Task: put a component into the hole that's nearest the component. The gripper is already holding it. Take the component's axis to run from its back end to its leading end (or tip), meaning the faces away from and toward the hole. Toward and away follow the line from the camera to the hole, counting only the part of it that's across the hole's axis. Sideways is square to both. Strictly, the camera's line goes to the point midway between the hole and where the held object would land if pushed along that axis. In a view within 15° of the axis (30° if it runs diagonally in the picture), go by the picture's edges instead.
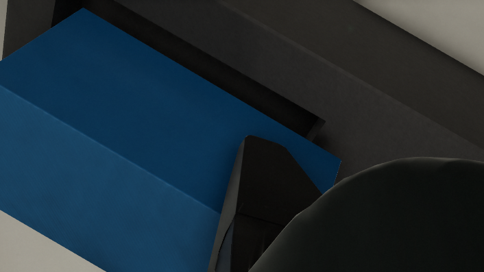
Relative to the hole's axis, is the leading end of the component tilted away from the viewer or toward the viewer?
Away

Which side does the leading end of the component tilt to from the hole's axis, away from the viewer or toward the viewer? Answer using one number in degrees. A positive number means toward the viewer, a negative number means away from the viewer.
-3

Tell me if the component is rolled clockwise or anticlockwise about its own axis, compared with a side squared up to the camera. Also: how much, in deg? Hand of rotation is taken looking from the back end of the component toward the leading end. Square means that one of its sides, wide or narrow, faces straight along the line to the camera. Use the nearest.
8 deg anticlockwise

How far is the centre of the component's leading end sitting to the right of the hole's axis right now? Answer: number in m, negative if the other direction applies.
0.010

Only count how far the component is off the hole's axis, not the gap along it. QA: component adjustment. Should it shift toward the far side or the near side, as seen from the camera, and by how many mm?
Near side, 2 mm

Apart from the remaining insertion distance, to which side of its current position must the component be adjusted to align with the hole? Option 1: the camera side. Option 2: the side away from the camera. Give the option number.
1
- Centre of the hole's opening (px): (172, 99)
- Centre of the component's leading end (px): (188, 134)
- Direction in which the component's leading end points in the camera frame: [0.31, -0.55, 0.77]
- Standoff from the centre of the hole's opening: 0.006 m
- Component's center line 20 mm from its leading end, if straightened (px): (157, 177)
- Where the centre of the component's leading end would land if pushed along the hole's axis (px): (196, 122)
